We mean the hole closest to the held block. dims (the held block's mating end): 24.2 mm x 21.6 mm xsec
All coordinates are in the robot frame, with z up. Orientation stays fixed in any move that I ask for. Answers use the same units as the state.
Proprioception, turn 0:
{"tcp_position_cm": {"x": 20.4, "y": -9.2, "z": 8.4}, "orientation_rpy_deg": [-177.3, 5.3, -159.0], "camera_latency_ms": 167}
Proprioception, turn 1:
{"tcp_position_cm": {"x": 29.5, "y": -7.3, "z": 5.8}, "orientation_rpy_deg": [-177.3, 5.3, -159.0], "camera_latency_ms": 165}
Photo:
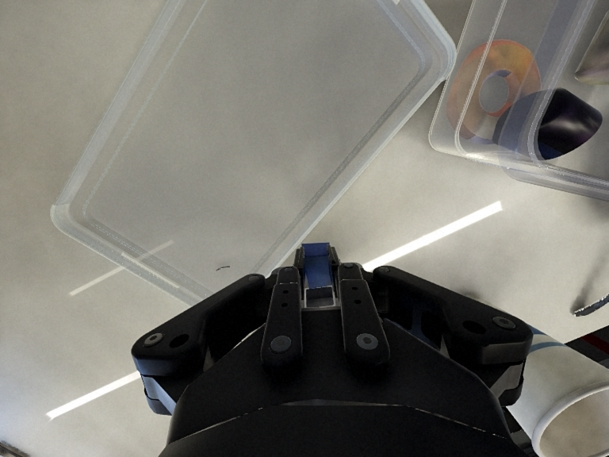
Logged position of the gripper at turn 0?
{"x": 20.4, "y": -9.2, "z": 8.4}
